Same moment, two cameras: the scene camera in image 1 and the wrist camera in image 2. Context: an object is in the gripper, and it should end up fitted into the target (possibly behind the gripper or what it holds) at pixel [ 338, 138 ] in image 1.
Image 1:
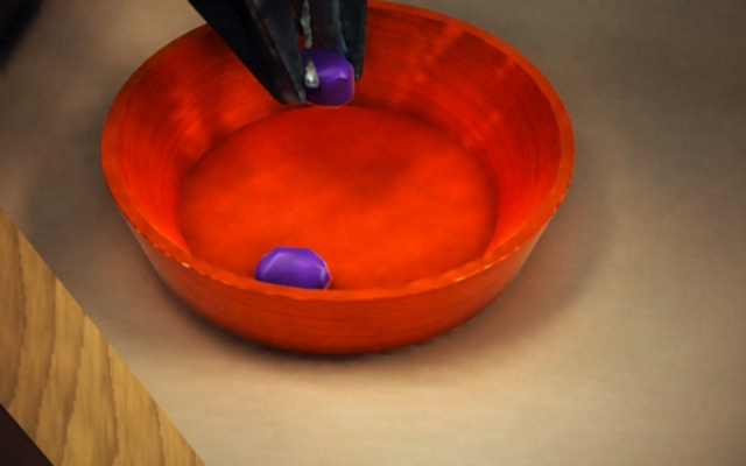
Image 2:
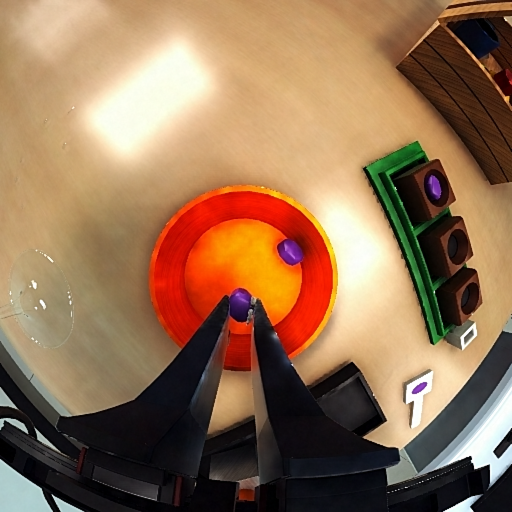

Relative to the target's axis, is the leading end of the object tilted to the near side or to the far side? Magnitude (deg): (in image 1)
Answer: 9 deg to the near side

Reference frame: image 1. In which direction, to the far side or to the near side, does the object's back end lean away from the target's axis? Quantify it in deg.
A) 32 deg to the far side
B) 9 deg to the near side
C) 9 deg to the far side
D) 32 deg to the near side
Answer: C

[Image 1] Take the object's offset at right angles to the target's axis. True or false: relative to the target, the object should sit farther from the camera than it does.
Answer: False

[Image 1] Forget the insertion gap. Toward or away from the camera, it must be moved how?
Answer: Toward the camera

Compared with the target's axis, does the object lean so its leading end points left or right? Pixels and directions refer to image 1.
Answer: right

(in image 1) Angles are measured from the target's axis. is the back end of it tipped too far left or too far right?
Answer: left
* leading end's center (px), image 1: (321, 97)
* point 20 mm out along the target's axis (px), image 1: (338, 60)
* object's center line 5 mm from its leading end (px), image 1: (320, 75)
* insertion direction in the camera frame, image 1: [-0.01, 0.75, 0.66]
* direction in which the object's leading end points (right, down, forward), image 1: [0.03, 0.84, 0.53]
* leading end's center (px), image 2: (241, 301)
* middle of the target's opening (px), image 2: (244, 284)
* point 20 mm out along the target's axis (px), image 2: (245, 294)
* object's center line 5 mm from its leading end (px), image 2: (240, 305)
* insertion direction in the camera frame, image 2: [-0.07, -0.08, 0.99]
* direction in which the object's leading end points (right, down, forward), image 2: [0.02, -0.22, 0.98]
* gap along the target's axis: 6.1 mm
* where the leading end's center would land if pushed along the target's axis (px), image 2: (241, 298)
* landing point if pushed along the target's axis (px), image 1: (321, 120)

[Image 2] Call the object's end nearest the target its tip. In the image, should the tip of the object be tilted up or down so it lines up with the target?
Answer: down

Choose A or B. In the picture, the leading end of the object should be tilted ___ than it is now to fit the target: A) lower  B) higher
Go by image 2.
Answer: A
